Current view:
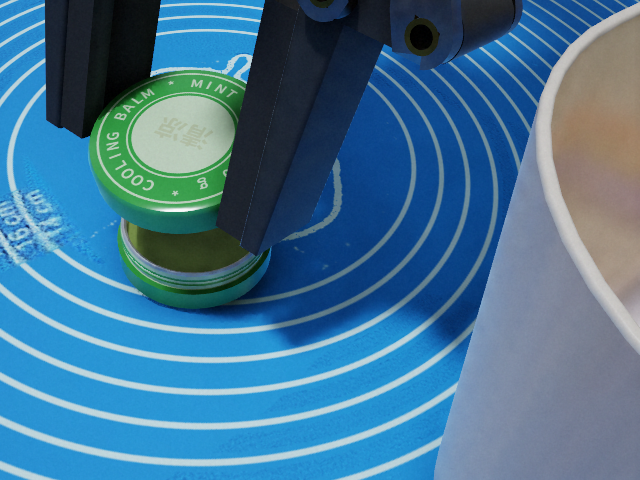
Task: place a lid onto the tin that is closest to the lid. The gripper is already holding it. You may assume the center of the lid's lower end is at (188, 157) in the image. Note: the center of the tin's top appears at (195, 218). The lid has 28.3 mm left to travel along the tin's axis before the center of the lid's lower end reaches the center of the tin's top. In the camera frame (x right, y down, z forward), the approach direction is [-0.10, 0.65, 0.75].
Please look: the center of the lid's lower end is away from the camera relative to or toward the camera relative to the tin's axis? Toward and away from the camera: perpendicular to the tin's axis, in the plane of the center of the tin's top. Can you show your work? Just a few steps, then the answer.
Bottom at (188, 157), tin at (195, 218)
Gap along the axis ≈ 28.3 mm
Pushed straight on, it lands at (191, 232)
Its miss has a component of 13.5 px toward the camera
Scale that way ≈ 2.66 px/mm
Offset = 13.5 / 2.66 = 5.1 mm
Answer: Toward
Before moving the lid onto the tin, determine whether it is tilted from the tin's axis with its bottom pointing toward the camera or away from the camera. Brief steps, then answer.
Bottom at (188, 157)
10 mm back along its center line: (182, 130)
If it were straight, that would be at (187, 126)
The difference has a component of 3.3 px toward the camera
At about 2.77 px/mm, that's 3.3 / 2.77 = 1.2 mm
Its top leans asin(1.2 / 10) = 7° that way, so its bottom points away from the camera
Answer: Away
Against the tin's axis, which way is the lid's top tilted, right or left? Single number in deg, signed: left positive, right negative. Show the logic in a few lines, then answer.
Bottom at (188, 157)
10 mm back along its center line: (182, 130)
If it were straight, that would be at (187, 126)
The difference has a component of 5.0 px left
At about 4.25 px/mm, that's 5.0 / 4.25 = 1.2 mm
Its top leans asin(1.2 / 10) = 7° that way, so its bottom points right
Answer: 7
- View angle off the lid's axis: 41°
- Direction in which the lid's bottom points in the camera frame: [0.00, 0.55, 0.83]
